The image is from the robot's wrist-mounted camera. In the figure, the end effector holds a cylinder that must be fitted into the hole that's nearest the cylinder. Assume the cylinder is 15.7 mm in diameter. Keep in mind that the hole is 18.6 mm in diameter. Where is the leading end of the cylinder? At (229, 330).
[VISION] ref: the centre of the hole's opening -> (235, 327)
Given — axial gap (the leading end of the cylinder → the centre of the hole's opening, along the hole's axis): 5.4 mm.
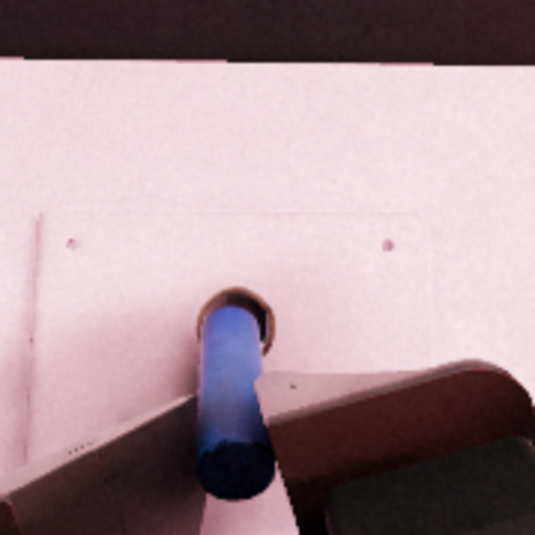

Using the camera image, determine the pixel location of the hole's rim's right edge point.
(269, 326)
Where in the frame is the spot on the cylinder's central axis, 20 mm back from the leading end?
(232, 377)
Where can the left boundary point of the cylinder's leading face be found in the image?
(200, 331)
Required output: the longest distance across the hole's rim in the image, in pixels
68
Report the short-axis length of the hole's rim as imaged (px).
66
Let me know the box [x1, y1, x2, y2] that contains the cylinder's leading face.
[201, 305, 258, 354]
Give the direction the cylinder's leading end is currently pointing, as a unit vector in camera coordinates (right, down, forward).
[-0.07, -0.32, 0.94]
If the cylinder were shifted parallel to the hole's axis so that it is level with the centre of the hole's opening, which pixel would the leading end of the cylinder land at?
(229, 328)
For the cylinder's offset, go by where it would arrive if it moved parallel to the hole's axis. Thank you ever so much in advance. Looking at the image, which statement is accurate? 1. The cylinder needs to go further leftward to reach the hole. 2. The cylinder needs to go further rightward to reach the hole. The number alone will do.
2
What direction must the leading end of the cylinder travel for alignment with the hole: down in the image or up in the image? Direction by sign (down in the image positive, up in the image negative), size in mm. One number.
0
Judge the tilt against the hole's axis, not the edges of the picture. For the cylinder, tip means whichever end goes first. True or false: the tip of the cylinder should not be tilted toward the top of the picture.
True
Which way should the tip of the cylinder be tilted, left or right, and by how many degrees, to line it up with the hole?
Right, 2 degrees
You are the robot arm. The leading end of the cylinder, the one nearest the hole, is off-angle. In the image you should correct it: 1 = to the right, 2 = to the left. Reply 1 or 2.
1
